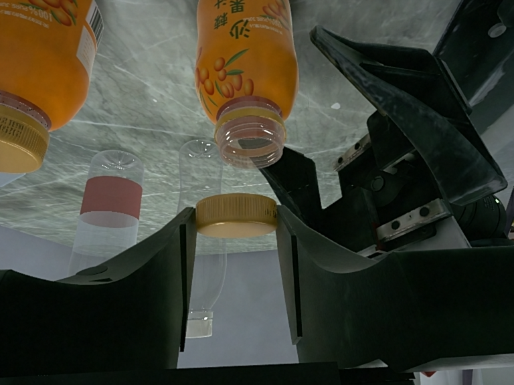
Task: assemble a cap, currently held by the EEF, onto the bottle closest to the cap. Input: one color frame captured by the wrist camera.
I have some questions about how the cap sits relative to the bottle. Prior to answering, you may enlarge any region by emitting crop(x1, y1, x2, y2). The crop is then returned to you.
crop(170, 110, 330, 270)
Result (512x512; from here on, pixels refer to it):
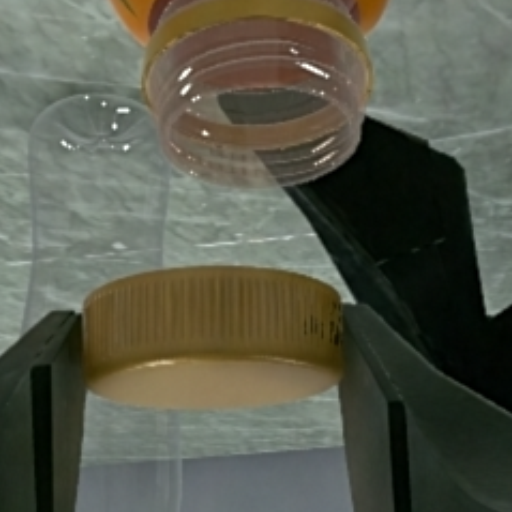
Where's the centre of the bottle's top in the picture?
(260,141)
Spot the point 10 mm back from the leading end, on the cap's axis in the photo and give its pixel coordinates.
(214,369)
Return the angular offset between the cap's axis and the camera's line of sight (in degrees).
74
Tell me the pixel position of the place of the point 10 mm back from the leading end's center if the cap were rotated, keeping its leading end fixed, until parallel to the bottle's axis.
(215,367)
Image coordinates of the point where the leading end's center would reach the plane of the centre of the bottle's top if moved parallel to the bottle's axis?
(208,144)
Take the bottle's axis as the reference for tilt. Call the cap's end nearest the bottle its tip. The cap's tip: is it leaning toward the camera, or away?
toward
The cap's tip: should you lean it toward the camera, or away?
away
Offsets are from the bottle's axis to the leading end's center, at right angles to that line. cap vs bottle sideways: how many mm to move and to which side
9 mm, right
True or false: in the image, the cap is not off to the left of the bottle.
False
